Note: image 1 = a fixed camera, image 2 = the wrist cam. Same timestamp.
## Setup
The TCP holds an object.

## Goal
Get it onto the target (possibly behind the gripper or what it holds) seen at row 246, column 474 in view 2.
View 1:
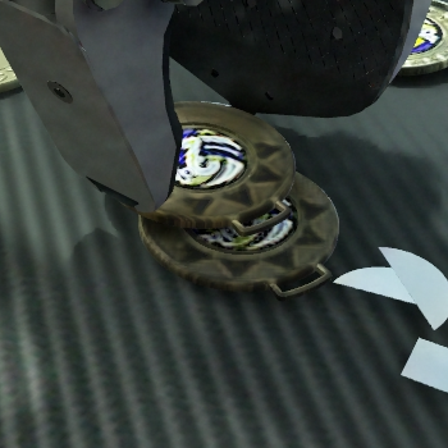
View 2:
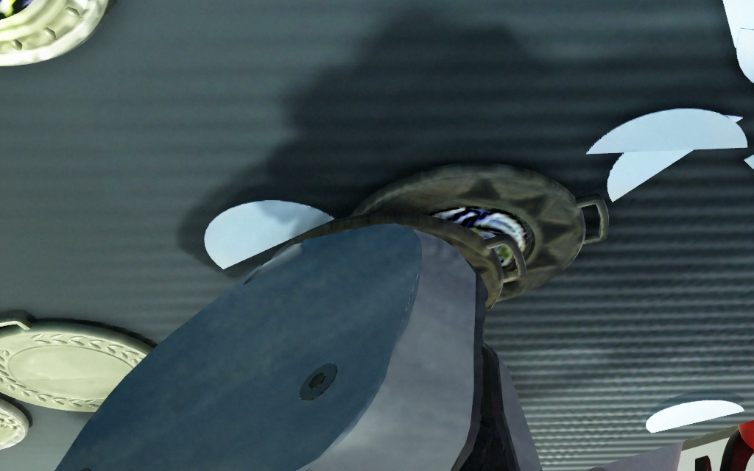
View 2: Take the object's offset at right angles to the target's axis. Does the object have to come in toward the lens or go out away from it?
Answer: in

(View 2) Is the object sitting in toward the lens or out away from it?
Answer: out

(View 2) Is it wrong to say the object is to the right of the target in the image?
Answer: Yes

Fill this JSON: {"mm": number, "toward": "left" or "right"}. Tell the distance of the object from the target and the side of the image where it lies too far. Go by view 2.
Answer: {"mm": 13, "toward": "left"}

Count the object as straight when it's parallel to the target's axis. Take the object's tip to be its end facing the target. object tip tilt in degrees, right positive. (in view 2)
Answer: -2

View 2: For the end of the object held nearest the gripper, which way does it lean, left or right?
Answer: right

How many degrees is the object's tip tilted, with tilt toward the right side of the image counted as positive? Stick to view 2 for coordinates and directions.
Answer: -2°
